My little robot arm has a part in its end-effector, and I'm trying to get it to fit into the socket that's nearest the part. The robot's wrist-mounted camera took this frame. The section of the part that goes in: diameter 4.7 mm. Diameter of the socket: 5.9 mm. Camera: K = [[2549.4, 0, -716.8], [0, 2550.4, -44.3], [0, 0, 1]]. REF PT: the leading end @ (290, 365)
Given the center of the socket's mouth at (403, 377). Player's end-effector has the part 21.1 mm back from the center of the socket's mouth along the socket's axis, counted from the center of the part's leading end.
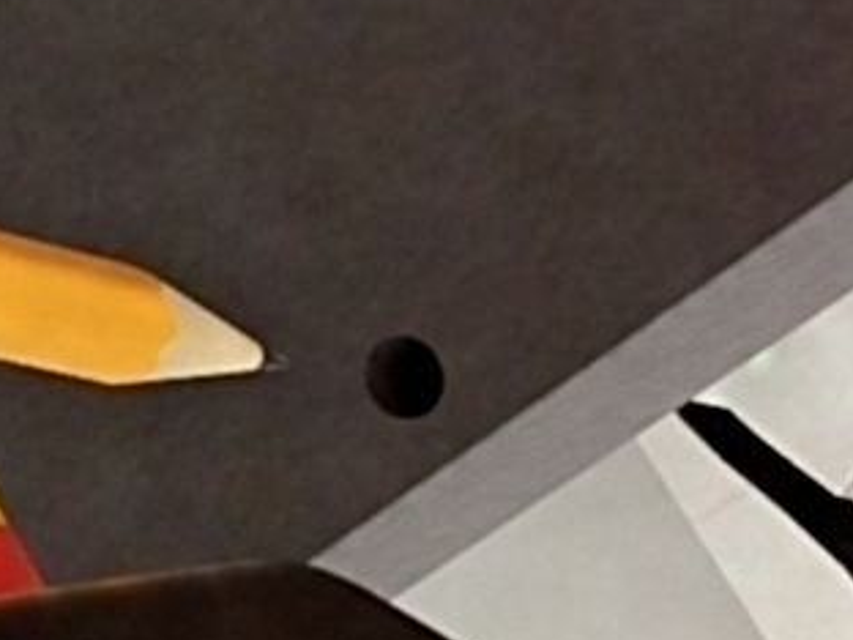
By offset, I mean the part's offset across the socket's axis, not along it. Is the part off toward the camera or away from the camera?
toward the camera
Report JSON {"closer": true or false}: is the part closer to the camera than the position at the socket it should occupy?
{"closer": true}
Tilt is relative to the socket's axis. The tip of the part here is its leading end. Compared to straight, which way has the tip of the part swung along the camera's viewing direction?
Toward the camera
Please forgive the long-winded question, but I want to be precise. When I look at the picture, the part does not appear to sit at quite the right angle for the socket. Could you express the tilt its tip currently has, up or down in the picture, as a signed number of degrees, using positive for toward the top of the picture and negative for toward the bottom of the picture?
-11°
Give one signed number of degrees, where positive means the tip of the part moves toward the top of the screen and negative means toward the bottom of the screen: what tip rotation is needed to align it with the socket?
11
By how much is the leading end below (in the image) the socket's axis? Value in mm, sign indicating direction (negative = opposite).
-1
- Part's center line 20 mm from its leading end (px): (80, 314)
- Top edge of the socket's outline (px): (397, 335)
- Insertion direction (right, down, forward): [0.79, 0.06, 0.61]
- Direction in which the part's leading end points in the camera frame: [0.84, 0.24, 0.49]
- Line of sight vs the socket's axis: 29°
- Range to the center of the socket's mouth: 20.2 cm
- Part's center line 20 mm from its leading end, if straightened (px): (108, 376)
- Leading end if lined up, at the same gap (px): (237, 388)
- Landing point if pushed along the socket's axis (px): (455, 355)
